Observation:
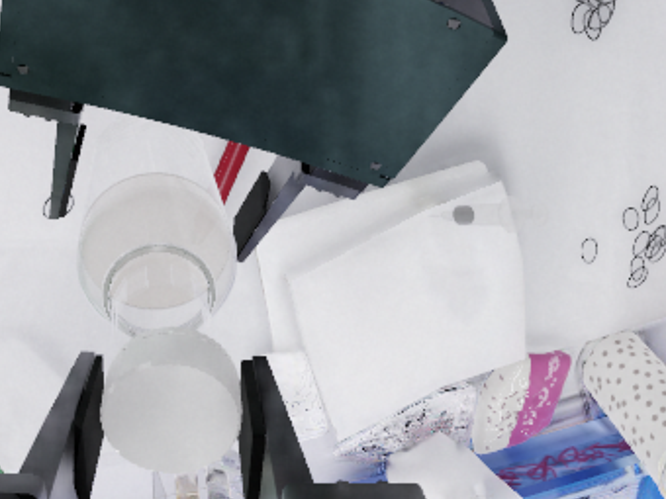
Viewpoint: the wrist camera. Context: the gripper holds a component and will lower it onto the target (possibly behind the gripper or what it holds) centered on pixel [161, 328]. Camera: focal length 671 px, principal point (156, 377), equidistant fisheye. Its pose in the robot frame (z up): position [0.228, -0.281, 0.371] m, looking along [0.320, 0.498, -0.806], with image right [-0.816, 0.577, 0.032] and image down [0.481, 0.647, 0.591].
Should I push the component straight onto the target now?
No. Tilt the component's tail end 4 deg to the right and 4 deg further from the camera, pivoting on its leading end. Shift the component 2 mm to the left. Then slide it straight on.
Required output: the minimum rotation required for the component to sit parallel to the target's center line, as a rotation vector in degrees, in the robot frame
[-6, -2, 0]
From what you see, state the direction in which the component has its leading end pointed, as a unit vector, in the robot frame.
[-0.03, 0.10, -0.99]
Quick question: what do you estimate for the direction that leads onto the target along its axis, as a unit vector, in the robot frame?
[0.00, 0.00, -1.00]
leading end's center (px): (172, 384)
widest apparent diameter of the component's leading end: 132 px
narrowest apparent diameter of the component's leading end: 110 px
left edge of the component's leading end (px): (107, 386)
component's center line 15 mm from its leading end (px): (171, 414)
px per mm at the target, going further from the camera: 2.6
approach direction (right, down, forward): [-0.03, -0.59, 0.81]
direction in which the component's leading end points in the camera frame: [0.05, -0.54, 0.84]
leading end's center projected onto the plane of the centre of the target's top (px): (167, 327)
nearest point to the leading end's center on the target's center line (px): (165, 384)
